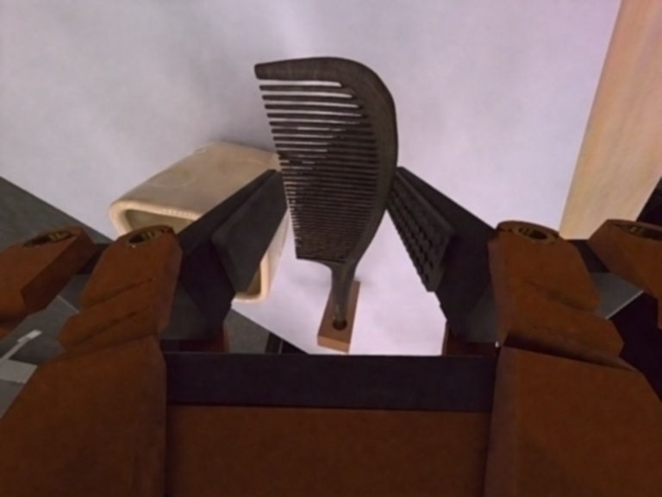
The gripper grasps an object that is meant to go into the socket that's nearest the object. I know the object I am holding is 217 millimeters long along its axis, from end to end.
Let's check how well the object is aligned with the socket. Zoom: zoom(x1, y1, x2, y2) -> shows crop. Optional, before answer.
zoom(290, 240, 390, 340)
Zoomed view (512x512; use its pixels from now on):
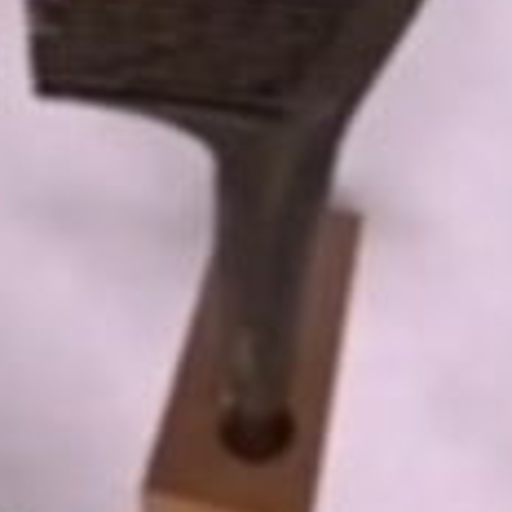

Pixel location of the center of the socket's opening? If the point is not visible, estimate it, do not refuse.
[255, 425]

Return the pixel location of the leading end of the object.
[251, 383]

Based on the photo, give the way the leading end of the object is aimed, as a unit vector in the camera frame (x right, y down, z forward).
[-0.01, 0.64, 0.77]

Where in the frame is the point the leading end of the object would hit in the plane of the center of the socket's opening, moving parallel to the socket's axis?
[248, 435]

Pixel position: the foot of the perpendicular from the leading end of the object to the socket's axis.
[260, 372]

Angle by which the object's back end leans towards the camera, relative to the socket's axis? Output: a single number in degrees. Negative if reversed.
7.3

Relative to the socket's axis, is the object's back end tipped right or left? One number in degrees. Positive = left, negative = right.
-1.0

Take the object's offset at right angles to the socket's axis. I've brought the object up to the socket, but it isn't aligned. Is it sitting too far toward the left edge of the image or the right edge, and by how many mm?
The left edge, 2 mm

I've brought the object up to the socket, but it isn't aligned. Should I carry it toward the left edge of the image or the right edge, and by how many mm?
The right edge, 2 mm
